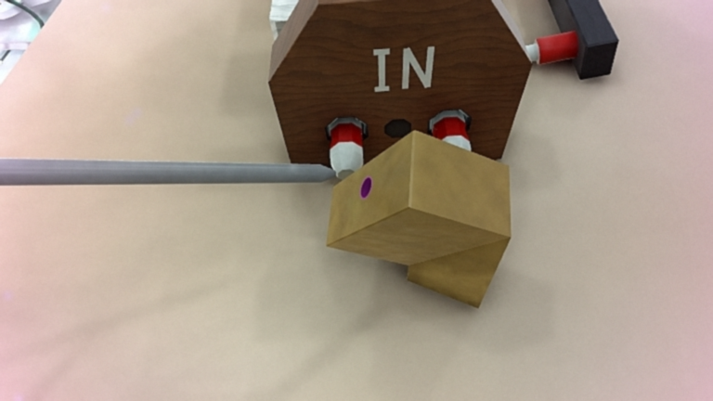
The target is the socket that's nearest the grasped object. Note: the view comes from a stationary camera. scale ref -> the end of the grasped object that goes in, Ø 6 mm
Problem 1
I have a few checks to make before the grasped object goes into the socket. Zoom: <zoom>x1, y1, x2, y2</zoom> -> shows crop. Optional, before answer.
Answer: <zoom>250, 100, 410, 260</zoom>
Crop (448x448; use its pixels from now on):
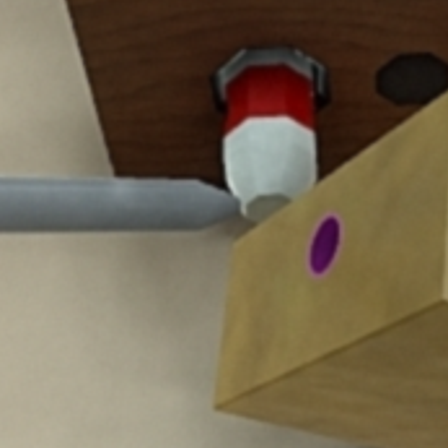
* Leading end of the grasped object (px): x=238, y=206
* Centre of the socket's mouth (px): x=324, y=245
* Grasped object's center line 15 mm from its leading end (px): x=125, y=205
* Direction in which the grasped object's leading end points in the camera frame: [0.81, -0.03, 0.59]
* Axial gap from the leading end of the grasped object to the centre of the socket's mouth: 9 mm
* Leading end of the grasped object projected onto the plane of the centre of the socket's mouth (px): x=303, y=226

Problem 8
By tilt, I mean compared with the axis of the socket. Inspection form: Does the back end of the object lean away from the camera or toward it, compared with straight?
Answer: The back end leans 14° toward the camera.

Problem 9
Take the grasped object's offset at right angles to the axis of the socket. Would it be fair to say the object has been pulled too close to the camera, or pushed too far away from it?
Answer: pushed

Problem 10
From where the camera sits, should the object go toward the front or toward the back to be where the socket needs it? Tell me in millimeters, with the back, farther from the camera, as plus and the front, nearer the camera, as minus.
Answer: -7 mm

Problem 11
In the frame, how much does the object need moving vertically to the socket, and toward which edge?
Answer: 1 mm, toward the bottom edge

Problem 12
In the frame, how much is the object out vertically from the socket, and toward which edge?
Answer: 1 mm, toward the top edge
